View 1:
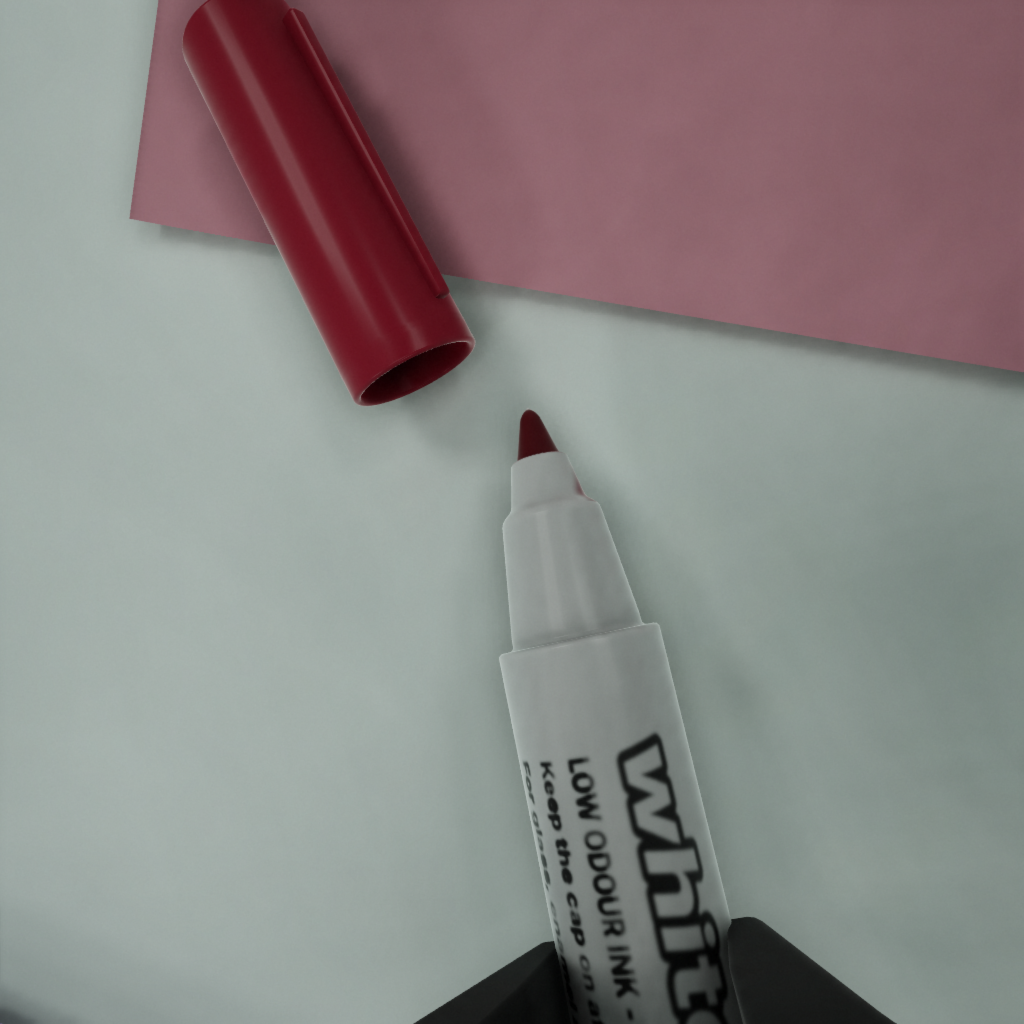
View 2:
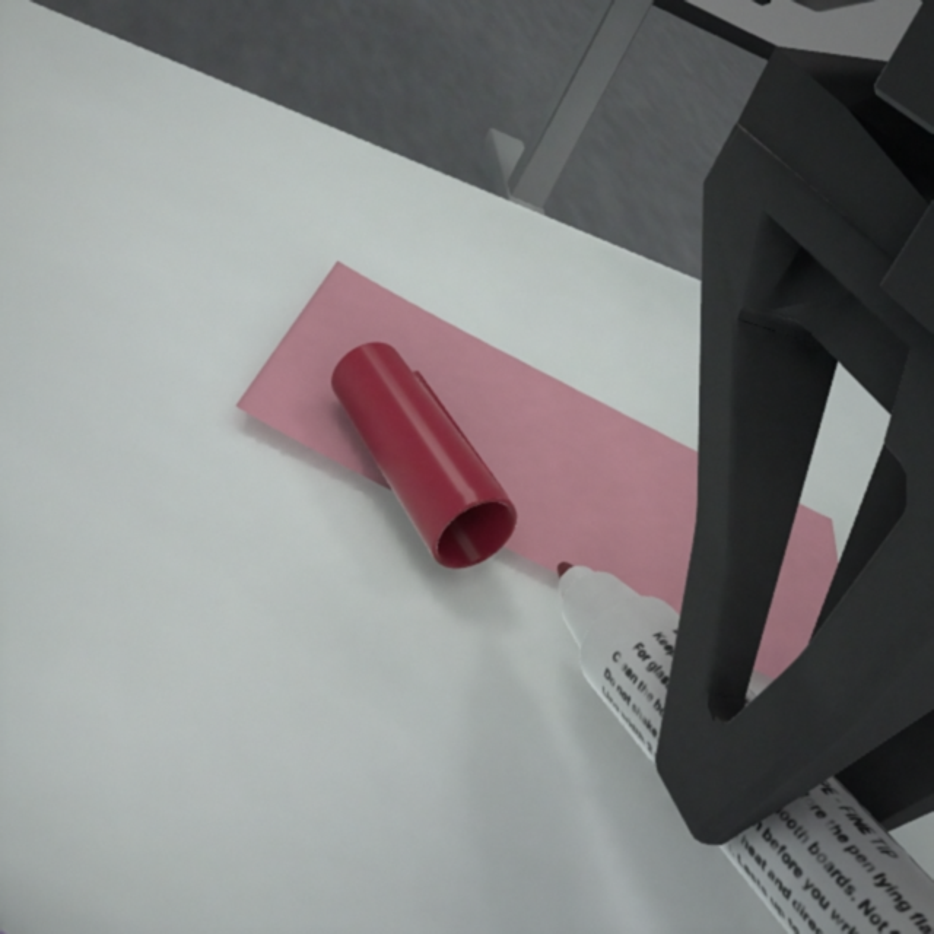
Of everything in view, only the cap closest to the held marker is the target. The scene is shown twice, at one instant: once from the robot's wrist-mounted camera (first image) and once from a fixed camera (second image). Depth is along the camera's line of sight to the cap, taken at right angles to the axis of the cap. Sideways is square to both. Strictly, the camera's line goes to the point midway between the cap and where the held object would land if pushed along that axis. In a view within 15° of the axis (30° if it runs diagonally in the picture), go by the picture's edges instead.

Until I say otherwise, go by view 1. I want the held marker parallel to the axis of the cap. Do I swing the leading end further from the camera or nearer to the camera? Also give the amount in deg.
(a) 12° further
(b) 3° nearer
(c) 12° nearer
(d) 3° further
c
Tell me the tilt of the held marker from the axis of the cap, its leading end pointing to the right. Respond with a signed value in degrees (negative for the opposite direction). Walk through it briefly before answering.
Leading end at (527, 407)
50 mm back along its center line: (635, 904)
If it were straight, that would be at (743, 819)
The difference has a component of 131.4 px to the left
At about 9.94 px/mm, that's 131.4 / 9.94 = 13.2 mm
Its tail end leans asin(13.2 / 50) = 15° that way, so its leading end points to the right
Final answer: +15
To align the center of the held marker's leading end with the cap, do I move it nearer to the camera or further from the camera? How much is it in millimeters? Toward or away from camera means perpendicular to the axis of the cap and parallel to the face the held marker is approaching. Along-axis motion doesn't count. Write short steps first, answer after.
View 1: leading end at (527, 407), cap at (416, 374)
View 2: leading end at (559, 564), cap at (476, 534)
Let g be the gap along the axis, d the offset away from view 1's camera, and s the offset to the right in view 1
s ≈ 9.2 mm
In view 1 it looks 8.4 mm out along the axis: 0.97 g + 0.24 d - 0.01 s = 8.4
In view 2 it looks 8.5 mm across the axis (right is positive): -0.88 d + 0.48 s = 8.5
Solving: g = 9.9 mm, d = -4.6 mm
Final answer: Further, 4.6 mm
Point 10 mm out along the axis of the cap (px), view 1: (456, 451)
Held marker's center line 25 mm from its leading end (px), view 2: (629, 643)
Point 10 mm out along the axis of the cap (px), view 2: (504, 577)
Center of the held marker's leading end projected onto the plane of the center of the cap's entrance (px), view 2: (530, 523)
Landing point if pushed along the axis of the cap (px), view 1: (484, 326)
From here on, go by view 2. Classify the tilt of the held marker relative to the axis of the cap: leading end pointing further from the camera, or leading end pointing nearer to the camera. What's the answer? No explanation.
Further
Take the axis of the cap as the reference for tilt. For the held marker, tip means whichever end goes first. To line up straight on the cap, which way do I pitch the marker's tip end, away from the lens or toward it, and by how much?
Toward the lens, 19°
